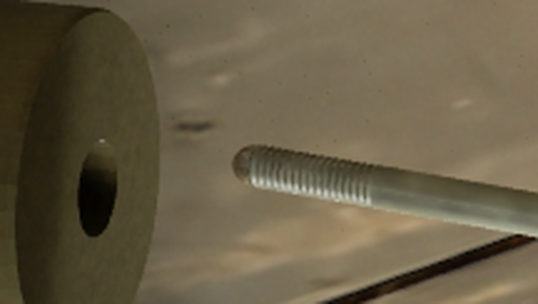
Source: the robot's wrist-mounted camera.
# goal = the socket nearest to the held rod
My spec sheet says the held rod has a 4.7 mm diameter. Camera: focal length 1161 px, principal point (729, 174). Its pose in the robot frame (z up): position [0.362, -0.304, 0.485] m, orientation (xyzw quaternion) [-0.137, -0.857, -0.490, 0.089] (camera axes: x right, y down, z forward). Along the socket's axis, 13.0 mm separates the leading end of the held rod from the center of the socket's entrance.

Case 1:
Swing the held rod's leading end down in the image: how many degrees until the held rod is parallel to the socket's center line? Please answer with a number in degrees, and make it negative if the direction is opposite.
+5.7
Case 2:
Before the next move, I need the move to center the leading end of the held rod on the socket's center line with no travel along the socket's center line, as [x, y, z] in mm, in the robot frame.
[1.2, -0.2, 4.3]
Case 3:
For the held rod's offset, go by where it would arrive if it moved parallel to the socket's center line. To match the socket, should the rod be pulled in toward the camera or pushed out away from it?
Pulled in
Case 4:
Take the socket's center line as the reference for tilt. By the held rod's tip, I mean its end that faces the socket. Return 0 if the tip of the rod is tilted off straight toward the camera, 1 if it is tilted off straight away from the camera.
1
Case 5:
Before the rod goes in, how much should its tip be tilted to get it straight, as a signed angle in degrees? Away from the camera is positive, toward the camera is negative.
-12.8°
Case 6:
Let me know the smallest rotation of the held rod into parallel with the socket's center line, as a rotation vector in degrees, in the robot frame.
[-6, -10, -7]
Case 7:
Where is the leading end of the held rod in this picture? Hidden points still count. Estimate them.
(237, 162)
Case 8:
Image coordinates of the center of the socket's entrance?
(98, 188)
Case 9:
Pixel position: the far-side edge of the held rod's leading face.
(247, 163)
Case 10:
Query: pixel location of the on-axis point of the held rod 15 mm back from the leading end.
(369, 185)
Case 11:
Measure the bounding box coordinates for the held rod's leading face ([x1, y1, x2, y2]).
[226, 142, 247, 181]
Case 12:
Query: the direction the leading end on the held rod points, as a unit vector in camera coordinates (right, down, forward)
[-0.98, -0.17, 0.08]
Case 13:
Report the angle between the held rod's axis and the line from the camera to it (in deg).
62.6
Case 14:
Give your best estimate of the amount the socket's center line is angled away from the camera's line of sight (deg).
69.8
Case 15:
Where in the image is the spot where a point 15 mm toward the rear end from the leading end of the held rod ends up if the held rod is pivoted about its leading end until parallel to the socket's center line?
(380, 172)
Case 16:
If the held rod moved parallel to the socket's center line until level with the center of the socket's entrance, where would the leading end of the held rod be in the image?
(110, 153)
